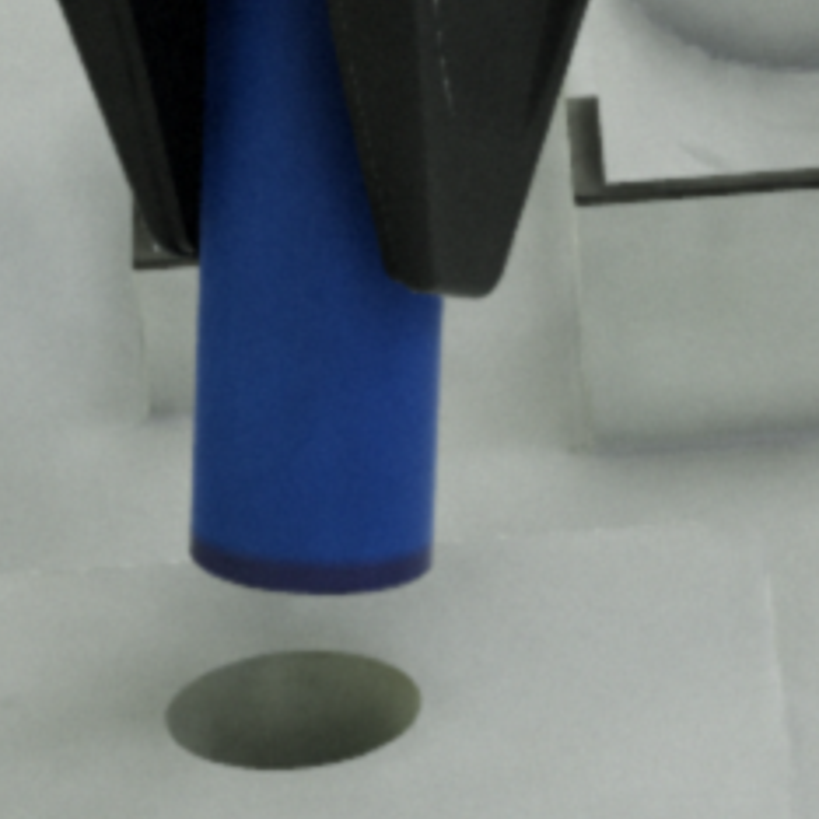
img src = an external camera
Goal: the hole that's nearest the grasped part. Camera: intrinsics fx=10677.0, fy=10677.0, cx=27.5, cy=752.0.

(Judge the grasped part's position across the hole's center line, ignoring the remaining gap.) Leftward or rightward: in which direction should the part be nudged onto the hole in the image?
Leftward
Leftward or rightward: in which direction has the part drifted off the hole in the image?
Rightward
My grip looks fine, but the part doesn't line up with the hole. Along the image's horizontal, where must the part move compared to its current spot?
To the left of it.
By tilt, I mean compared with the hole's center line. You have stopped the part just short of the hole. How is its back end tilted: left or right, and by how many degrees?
Right, 7°
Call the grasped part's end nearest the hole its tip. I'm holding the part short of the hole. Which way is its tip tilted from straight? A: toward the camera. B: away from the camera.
A
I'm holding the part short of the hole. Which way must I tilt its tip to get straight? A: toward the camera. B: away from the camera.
B
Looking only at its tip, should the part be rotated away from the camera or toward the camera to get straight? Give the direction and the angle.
Away from the camera, 11°
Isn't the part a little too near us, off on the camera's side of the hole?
No
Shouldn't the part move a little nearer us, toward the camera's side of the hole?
Yes
